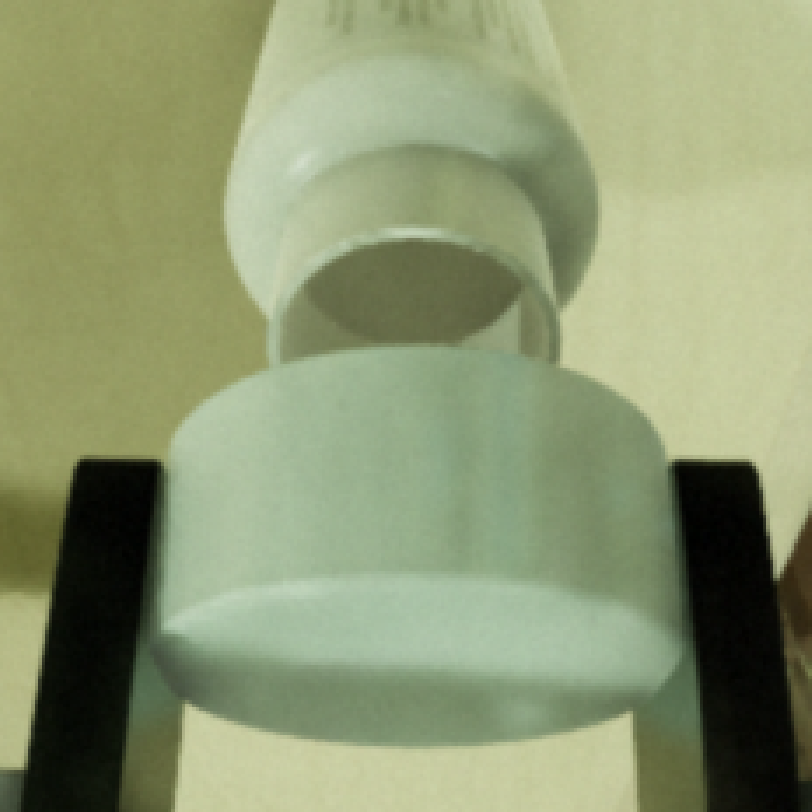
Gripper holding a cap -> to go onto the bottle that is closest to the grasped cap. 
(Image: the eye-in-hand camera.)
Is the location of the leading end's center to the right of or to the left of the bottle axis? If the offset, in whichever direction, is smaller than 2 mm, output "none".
none

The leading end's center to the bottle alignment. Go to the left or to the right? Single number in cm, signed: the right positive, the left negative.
0.0

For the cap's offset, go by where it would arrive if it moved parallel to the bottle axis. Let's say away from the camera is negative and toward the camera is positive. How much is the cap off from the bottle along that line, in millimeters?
+9 mm

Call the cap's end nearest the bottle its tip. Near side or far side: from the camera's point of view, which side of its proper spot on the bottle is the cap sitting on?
Near side

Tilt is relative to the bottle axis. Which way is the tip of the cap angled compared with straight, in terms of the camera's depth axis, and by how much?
Toward the camera, 15°

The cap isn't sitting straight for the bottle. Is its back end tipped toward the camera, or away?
Away

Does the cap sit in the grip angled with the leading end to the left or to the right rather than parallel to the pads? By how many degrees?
0°
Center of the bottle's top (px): (414, 352)
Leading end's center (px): (416, 487)
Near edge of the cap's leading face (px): (416, 341)
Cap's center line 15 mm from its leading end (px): (416, 647)
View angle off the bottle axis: 40°
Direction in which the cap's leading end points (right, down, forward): [0.05, -0.86, 0.52]
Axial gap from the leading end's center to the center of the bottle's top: 2.9 cm
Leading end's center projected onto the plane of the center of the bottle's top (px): (415, 290)
